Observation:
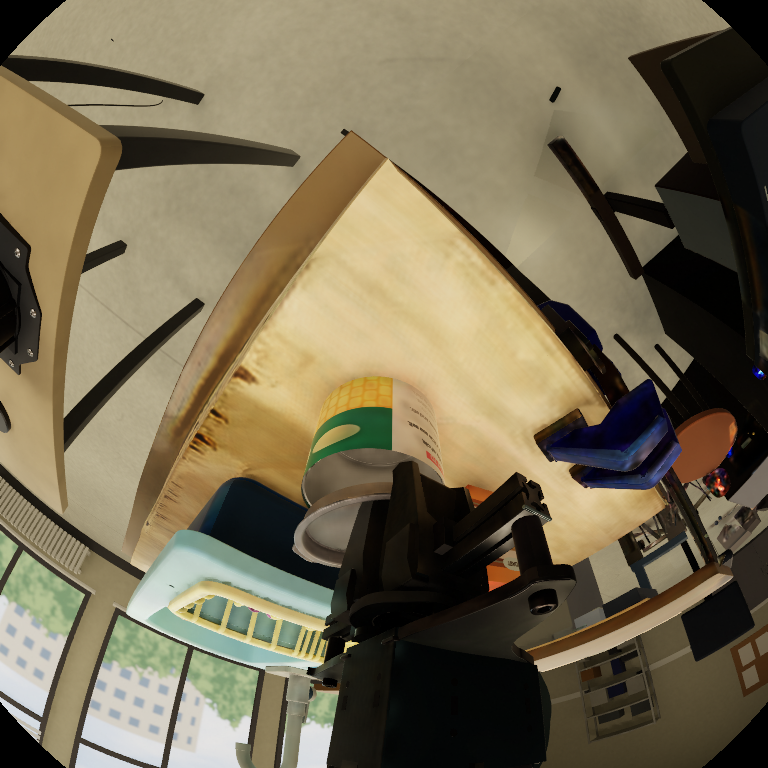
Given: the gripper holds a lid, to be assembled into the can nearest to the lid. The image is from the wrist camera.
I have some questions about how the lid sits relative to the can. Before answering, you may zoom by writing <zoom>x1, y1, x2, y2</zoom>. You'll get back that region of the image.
<zoom>260, 320, 550, 610</zoom>
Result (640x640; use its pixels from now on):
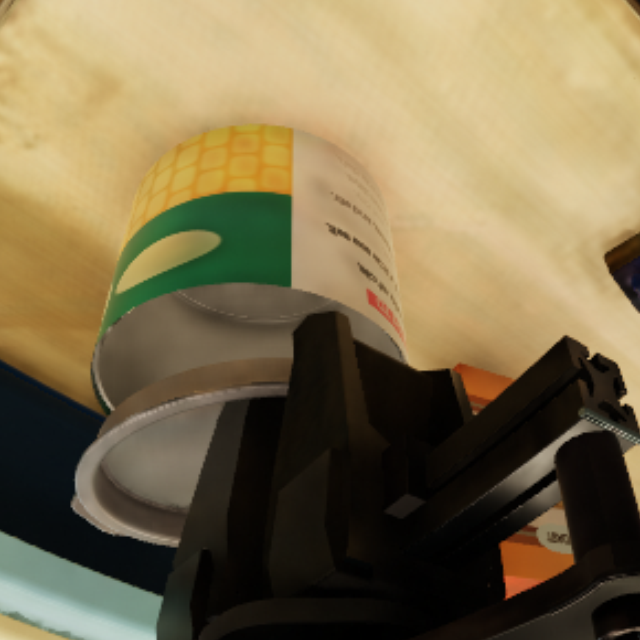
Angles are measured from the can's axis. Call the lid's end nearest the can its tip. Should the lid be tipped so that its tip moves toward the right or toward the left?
Its tip should move toward the right.
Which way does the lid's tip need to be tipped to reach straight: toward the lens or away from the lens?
Away from the lens, by 3°.
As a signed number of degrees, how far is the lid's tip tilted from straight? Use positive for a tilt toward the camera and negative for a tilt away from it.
+3°
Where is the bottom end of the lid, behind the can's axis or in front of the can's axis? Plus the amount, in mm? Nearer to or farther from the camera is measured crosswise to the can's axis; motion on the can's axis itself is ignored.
Behind, 1 mm
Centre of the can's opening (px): (250, 388)
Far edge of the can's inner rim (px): (245, 467)
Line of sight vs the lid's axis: 60°
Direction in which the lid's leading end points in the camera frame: [-0.17, -0.60, 0.78]
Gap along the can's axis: 13 mm
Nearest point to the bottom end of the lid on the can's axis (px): (247, 440)
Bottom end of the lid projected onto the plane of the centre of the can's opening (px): (248, 391)
